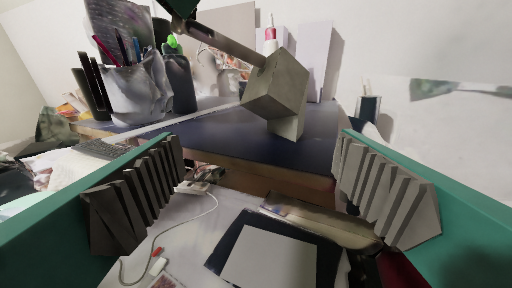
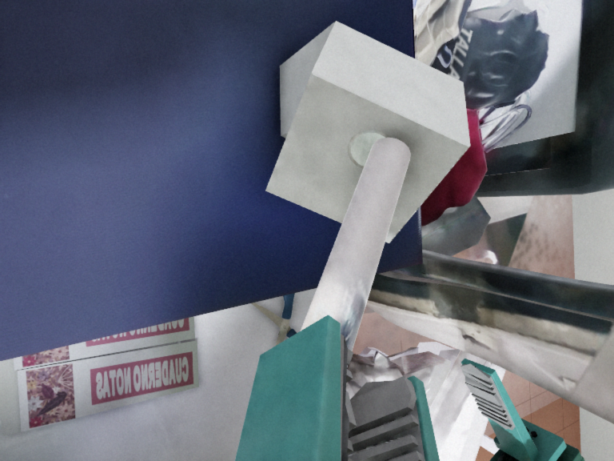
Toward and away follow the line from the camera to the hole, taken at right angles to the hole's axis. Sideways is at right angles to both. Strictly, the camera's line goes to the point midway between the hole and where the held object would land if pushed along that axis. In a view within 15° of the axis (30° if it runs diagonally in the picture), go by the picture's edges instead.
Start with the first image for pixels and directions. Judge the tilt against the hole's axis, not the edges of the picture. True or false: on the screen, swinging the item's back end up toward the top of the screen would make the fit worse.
False
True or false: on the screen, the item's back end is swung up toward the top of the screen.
False
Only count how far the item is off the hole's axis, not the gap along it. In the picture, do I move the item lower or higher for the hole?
Move it lower in the picture.
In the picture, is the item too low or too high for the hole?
It's too high in the picture.
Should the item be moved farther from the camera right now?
Yes
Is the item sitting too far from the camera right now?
No
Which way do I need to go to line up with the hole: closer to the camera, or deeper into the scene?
Deeper into the scene.
